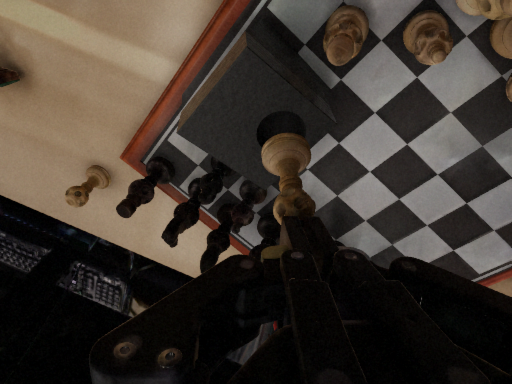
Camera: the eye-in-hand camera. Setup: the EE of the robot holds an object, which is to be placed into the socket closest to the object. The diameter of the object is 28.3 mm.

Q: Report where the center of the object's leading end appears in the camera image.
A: [285, 150]

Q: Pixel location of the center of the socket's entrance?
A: [281, 133]

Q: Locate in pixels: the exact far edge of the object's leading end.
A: [289, 167]

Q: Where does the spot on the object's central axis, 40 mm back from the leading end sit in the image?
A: [293, 203]

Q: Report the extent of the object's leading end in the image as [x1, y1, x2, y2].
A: [261, 131, 309, 167]

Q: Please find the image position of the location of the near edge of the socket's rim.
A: [276, 111]

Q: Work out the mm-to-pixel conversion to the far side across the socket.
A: 1.3

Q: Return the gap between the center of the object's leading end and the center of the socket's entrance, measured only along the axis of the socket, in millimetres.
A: 36.5 mm

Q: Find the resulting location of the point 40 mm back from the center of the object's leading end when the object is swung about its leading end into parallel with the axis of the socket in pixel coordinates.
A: [295, 195]

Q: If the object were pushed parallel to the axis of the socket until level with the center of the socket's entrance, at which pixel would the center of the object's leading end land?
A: [278, 120]

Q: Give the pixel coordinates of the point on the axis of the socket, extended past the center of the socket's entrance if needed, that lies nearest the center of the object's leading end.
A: [287, 164]

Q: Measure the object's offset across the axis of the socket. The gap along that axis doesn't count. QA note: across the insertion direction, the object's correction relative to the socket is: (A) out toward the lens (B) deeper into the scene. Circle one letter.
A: B

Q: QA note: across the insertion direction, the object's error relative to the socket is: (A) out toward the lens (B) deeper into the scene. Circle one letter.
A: A

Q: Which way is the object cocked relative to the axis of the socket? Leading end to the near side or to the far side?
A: Near side

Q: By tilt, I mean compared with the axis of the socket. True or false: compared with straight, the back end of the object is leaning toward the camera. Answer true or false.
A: false
